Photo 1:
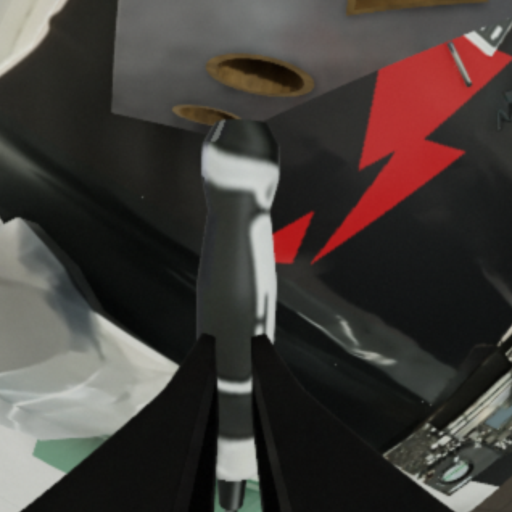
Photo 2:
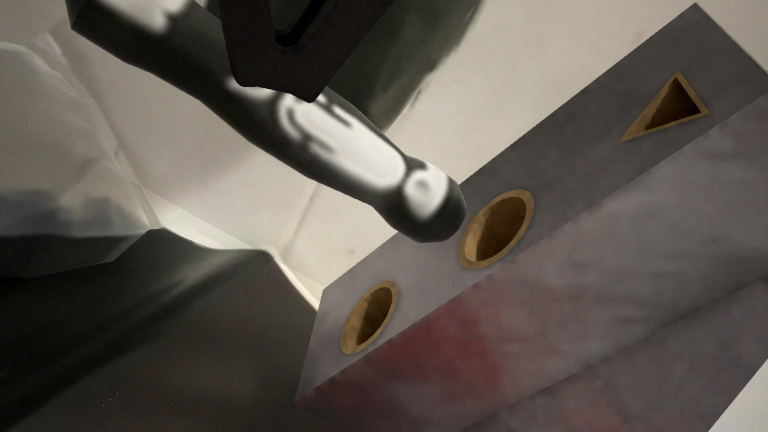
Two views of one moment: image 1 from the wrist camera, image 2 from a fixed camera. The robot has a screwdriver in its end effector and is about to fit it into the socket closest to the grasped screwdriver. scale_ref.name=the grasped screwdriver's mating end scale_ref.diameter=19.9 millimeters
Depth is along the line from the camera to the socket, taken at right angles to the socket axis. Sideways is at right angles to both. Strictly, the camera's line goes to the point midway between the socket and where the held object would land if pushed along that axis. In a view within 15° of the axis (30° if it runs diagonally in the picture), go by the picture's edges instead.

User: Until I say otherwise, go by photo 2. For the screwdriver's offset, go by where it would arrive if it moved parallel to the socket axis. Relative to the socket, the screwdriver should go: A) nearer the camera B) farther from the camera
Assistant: A

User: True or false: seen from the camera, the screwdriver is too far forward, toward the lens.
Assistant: False

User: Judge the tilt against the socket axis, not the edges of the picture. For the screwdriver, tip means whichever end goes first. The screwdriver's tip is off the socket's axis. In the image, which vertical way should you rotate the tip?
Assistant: Down

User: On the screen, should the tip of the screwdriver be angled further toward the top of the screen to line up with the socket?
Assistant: No

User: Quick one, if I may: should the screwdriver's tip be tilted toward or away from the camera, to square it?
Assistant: Toward

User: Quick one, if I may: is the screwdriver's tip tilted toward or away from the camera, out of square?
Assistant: Away

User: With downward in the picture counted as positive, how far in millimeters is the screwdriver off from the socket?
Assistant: +7 mm

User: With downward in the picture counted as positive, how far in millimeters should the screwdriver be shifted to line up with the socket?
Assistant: -7 mm

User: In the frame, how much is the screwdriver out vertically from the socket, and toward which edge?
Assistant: 7 mm, toward the bottom edge
